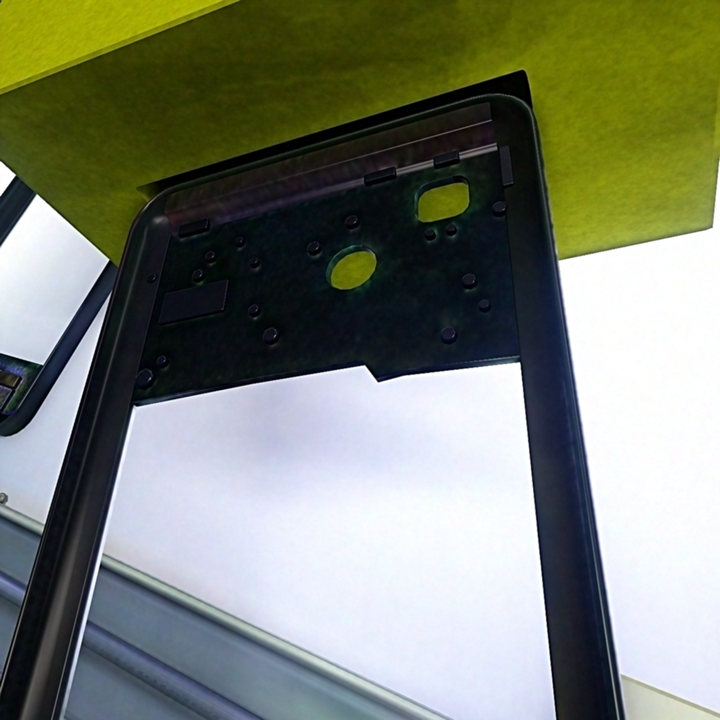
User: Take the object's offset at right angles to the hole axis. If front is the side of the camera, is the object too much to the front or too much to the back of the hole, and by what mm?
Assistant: Too much to the front, 5 mm.
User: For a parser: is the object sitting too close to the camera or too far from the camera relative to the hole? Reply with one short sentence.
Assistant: It is too close to the camera.
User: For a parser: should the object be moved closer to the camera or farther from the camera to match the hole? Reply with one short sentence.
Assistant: It should be moved farther from the camera.
